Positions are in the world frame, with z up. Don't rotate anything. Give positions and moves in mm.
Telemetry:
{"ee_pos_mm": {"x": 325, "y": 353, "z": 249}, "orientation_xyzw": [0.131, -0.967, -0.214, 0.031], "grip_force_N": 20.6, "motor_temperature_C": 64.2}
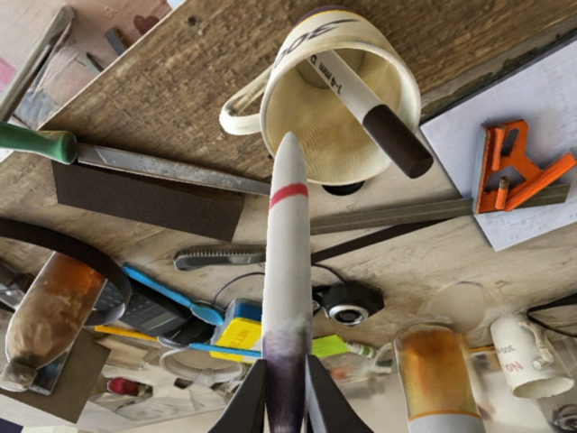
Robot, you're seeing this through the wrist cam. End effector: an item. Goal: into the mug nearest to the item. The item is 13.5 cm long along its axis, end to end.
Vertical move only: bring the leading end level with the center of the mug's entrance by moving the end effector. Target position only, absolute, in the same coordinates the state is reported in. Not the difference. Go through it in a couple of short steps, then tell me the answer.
Now at {"x": 325, "y": 353, "z": 249}
Move by {"x": 0, "y": 0, "z": -13}
x: 325 + 0 = 325
y: 353 + 0 = 353
z: 249 - 13 = 236
Final answer: {"x": 325, "y": 353, "z": 236}
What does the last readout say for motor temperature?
64.2 C
